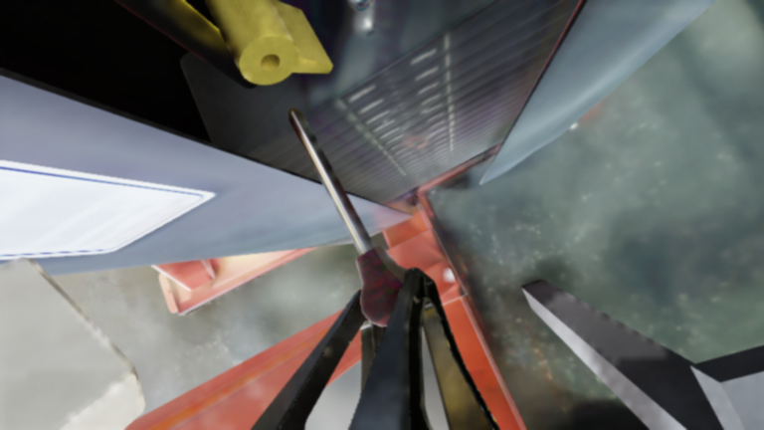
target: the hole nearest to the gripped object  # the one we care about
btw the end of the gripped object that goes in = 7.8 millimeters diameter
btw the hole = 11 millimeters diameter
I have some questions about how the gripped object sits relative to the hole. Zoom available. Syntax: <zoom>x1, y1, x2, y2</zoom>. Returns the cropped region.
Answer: <zoom>210, 30, 360, 180</zoom>
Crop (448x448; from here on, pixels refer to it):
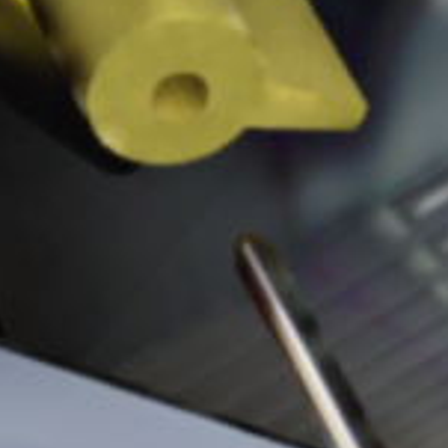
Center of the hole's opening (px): (180, 97)
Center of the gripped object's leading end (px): (246, 240)
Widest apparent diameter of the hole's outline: 60 px
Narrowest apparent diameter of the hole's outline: 46 px
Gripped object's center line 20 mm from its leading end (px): (291, 324)
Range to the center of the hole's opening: 19.5 cm
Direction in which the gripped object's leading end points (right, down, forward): [-0.48, -0.83, 0.28]
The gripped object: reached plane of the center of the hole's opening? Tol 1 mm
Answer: No
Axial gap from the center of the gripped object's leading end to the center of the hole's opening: 32 mm
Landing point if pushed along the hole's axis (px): (174, 103)
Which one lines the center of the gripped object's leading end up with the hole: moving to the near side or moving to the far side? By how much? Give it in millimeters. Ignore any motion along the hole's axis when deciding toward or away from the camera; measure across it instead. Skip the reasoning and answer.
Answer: 1 mm to the near side
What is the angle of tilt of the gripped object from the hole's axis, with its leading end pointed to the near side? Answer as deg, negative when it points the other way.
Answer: -7
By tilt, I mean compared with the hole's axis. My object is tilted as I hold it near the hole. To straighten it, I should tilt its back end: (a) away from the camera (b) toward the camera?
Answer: a
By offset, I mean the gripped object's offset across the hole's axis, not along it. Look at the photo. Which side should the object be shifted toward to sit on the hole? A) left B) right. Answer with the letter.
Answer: B
